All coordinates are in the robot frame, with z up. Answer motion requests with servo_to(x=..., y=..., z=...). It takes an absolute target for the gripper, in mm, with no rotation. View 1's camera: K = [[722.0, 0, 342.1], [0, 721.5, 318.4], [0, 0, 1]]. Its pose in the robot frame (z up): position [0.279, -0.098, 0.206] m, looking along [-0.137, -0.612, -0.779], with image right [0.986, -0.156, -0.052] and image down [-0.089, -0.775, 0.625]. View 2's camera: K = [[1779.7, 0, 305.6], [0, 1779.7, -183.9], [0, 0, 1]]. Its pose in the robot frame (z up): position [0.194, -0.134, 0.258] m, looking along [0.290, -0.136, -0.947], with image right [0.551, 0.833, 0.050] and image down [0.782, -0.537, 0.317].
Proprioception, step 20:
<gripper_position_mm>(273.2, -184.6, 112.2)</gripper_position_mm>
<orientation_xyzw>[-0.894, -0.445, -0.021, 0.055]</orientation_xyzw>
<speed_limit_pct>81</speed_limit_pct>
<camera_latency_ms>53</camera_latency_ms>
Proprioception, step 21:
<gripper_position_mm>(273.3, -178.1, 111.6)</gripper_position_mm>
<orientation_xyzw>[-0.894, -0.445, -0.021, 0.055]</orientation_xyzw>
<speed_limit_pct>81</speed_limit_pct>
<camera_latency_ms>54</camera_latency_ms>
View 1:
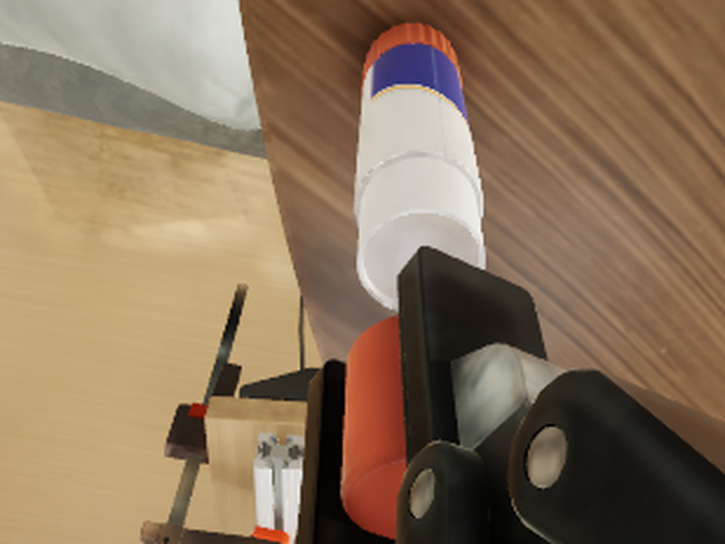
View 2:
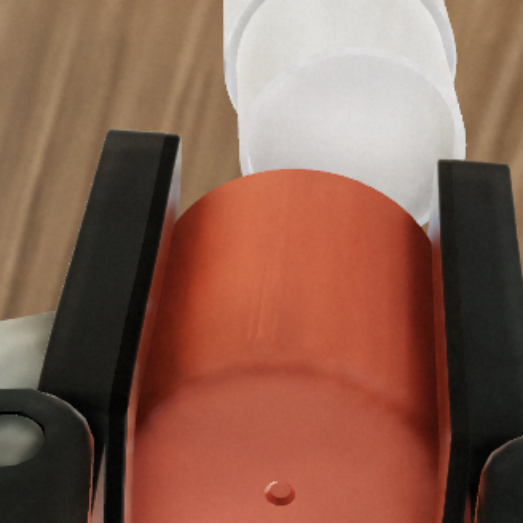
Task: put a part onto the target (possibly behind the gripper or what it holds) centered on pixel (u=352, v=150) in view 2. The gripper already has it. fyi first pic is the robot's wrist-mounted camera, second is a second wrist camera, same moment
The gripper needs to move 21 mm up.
servo_to(x=273.3, y=-178.1, z=132.6)

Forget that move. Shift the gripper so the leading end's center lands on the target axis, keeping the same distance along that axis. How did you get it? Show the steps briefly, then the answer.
Now at (273.3, -178.1, 111.6)
Move by (0.3, 7.4, 0.0)
x: 273.3 + 0.3 = 273.6
y: -178.1 + 7.4 = -170.7
z: 111.6 + 0.0 = 111.6
Final answer: servo_to(x=273.6, y=-170.7, z=111.6)

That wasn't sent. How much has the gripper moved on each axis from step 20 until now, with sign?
(0.1, 6.5, -0.6)
